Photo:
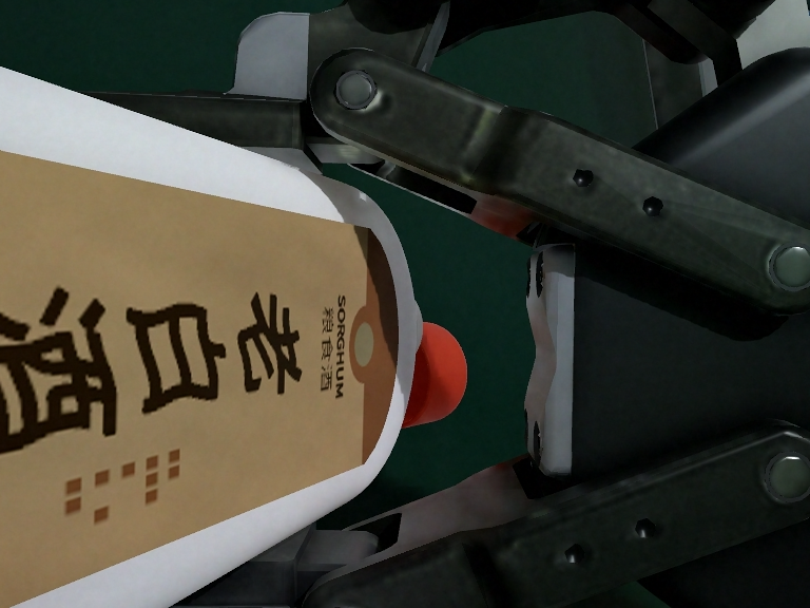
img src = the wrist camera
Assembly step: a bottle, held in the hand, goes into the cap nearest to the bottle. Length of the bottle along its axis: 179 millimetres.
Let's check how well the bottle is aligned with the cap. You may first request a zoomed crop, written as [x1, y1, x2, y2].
[30, 118, 520, 608]
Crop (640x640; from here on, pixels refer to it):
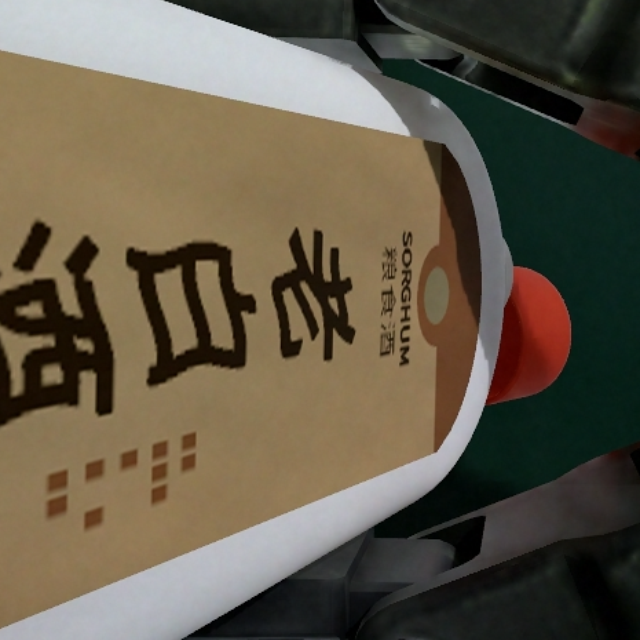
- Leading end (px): (457, 272)
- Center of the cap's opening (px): (468, 336)
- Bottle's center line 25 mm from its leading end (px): (404, 276)
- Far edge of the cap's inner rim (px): (421, 339)
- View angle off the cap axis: 40°
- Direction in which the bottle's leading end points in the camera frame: [0.34, 0.00, 0.94]
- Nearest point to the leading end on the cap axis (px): (435, 340)
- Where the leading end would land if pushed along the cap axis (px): (490, 271)

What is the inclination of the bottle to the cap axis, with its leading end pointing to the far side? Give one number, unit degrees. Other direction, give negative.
18

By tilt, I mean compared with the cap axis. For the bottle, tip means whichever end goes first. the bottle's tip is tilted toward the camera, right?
no

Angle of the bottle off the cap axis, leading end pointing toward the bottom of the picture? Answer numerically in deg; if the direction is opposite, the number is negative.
-2

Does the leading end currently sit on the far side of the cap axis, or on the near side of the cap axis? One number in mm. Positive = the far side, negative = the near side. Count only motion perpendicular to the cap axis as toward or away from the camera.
-7.1

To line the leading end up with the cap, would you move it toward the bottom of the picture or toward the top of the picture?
Down
